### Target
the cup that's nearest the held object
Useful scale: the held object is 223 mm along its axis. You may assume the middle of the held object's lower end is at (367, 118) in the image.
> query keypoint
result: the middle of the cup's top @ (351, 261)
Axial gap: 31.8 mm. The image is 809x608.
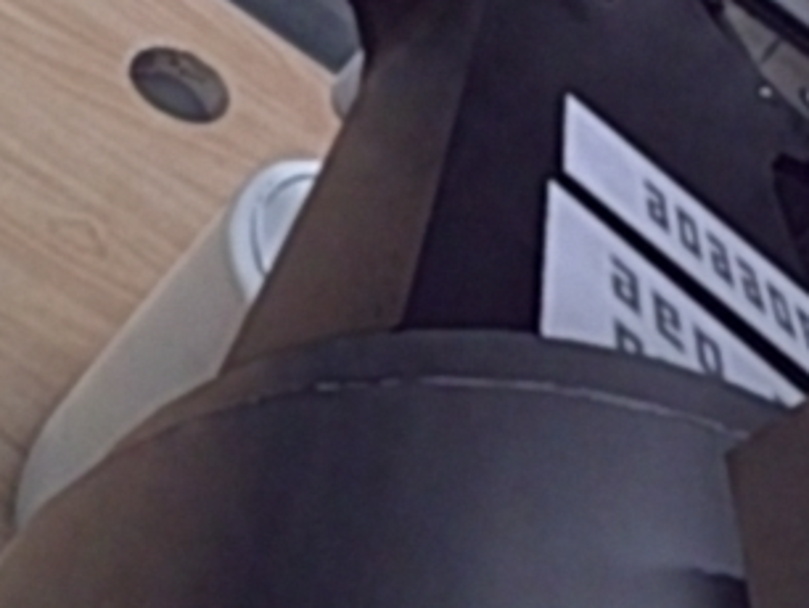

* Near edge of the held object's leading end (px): (349, 137)
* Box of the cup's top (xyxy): [233, 157, 458, 393]
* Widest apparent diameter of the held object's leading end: 100 px
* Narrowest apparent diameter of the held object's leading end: 49 px
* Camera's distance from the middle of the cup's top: 21.9 cm
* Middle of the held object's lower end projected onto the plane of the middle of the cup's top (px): (295, 211)
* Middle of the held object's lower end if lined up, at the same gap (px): (425, 169)

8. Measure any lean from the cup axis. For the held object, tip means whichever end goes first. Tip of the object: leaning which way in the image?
Left

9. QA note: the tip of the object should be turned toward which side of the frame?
Right

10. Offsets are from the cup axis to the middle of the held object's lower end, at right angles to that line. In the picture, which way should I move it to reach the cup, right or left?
right

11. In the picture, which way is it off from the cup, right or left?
left

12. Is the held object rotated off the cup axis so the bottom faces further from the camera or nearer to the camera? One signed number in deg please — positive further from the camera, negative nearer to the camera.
-2.1
